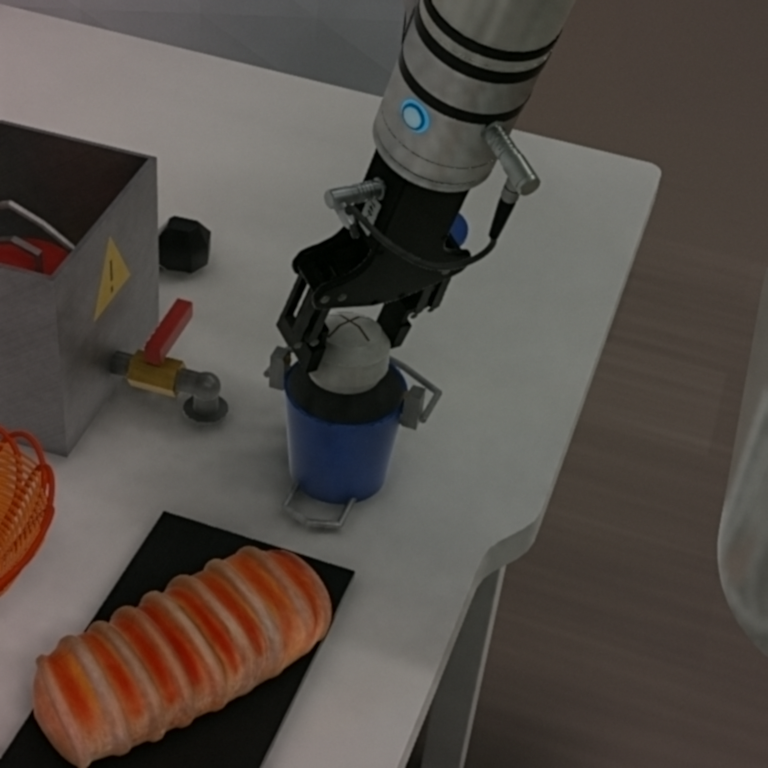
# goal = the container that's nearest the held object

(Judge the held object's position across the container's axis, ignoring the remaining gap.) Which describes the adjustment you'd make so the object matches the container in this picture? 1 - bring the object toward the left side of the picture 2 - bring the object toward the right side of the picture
2

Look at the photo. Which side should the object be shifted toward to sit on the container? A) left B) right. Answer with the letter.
B

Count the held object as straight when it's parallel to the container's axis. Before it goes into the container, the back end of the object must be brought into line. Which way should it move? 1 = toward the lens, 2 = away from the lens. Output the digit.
1

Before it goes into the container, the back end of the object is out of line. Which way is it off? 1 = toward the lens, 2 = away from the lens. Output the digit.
2

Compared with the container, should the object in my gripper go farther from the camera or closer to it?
It should go closer to the camera.
